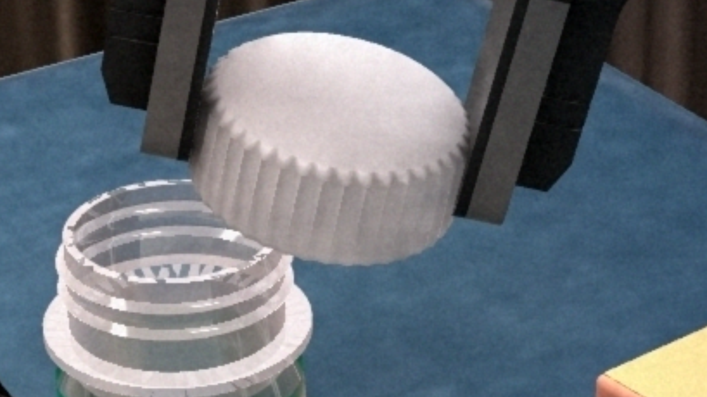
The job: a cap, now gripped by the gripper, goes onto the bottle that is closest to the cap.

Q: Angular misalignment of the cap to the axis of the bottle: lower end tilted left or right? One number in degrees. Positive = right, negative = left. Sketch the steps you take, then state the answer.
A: Lower end at (321, 185)
10 mm back along its center line: (335, 124)
If it were straight, that would be at (319, 119)
The difference has a component of 15.0 px right
At about 7.51 px/mm, that's 15.0 / 7.51 = 2.0 mm
Its tail end leans asin(2.0 / 10) = 12° that way, so its lower end points left
=> -12
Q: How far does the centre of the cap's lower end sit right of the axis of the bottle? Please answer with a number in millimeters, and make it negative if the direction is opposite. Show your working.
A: Lower end at (321, 185), bottle at (173, 229)
Gap along the axis ≈ 6.0 mm
Pushed straight on, it lands at (321, 224)
Its miss has a component of 148.6 px right
Scale that way ≈ 7.34 px/mm
Offset = 148.6 / 7.34 = 20.2 mm
=> 20.2
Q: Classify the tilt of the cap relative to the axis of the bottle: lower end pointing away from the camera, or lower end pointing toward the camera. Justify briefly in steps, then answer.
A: Lower end at (321, 185)
10 mm back along its center line: (335, 124)
If it were straight, that would be at (319, 119)
The difference has a component of 4.0 px toward the camera
At about 3.3 px/mm, that's 4.0 / 3.3 = 1.2 mm
Its tail end leans asin(1.2 / 10) = 7° that way, so its lower end points away from the camera
=> away
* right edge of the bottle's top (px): (284, 226)
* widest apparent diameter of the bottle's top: 223 px
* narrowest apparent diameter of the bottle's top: 104 px
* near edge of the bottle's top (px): (172, 284)
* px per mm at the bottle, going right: 7.3
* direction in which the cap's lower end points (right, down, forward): [-0.16, 0.81, 0.56]
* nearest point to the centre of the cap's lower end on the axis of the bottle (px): (171, 190)
